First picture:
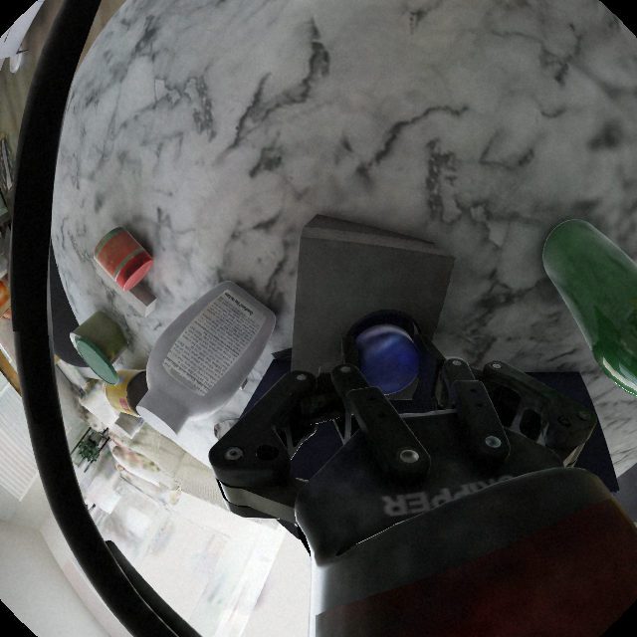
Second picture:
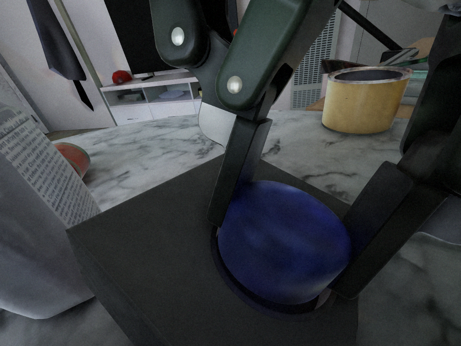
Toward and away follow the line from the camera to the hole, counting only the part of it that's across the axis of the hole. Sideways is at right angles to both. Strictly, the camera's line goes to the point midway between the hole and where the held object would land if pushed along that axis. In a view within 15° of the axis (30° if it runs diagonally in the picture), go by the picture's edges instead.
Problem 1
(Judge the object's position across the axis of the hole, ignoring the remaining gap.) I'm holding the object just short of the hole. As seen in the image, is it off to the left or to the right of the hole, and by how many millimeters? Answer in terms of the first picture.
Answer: To the left, 2 mm
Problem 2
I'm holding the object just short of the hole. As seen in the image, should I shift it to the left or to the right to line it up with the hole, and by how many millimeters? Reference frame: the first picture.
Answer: To the right, 2 mm
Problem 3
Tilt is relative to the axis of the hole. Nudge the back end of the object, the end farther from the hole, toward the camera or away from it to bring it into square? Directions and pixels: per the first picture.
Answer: Away from it
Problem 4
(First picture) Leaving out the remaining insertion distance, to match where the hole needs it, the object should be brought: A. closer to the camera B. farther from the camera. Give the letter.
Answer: A
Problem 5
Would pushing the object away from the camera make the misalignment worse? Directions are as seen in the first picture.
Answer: Yes
